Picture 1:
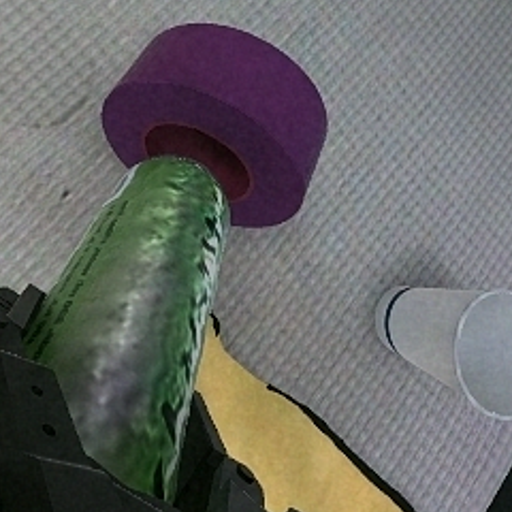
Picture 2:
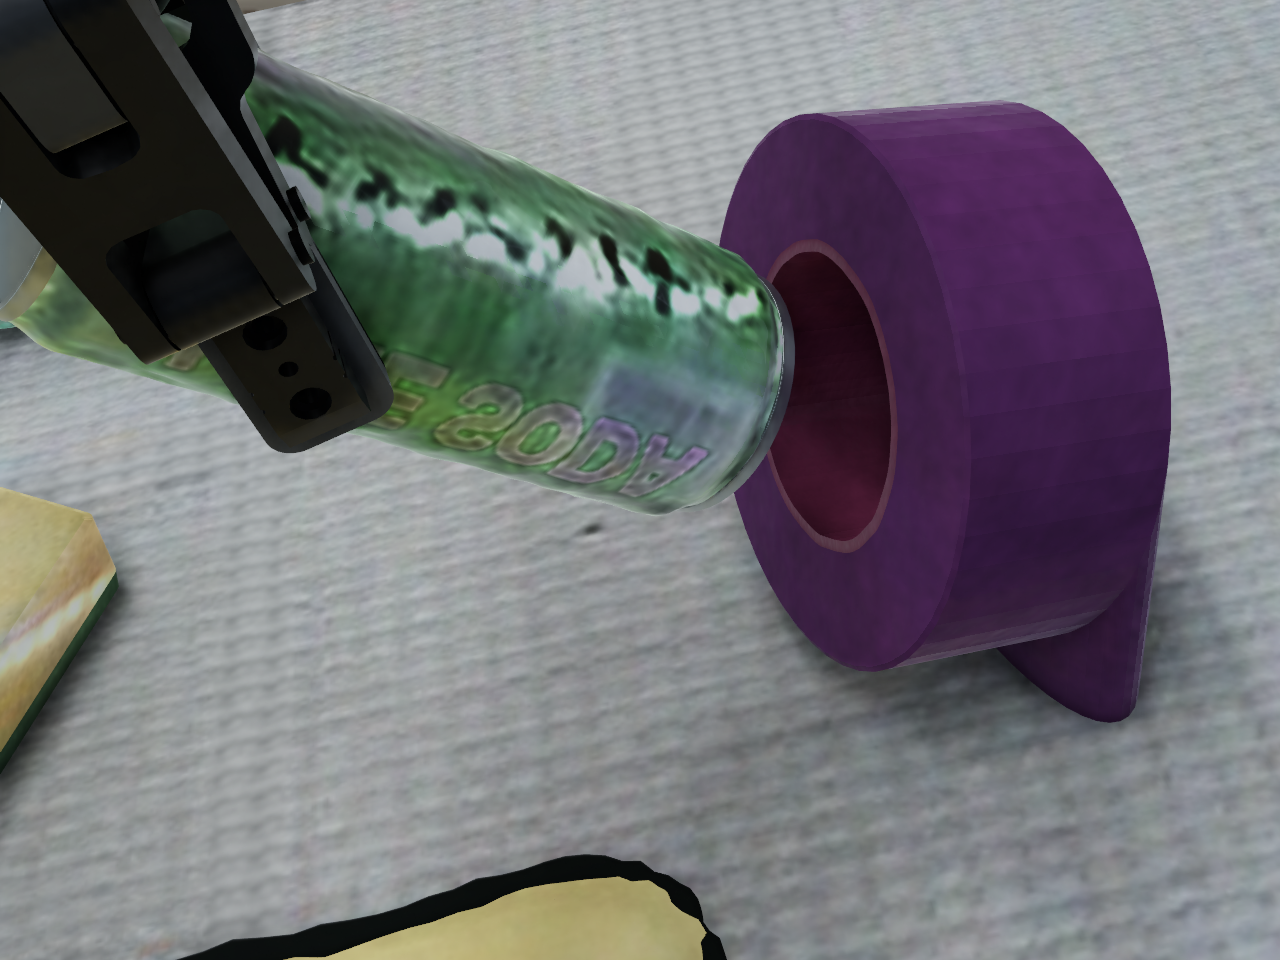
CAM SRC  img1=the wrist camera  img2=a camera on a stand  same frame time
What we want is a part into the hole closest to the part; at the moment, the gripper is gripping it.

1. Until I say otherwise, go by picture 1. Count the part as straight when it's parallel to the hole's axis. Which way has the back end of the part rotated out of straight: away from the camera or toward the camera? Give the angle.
Toward the camera, 27°

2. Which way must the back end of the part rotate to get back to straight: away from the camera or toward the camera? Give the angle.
Away from the camera, 27°

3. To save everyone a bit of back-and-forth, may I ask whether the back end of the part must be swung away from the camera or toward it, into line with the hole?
Away

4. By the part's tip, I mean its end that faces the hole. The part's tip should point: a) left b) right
b

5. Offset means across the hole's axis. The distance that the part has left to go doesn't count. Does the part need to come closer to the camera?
No.

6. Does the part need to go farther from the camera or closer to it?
Farther from the camera, by 5.2 mm.

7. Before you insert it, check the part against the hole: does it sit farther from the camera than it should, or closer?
Closer
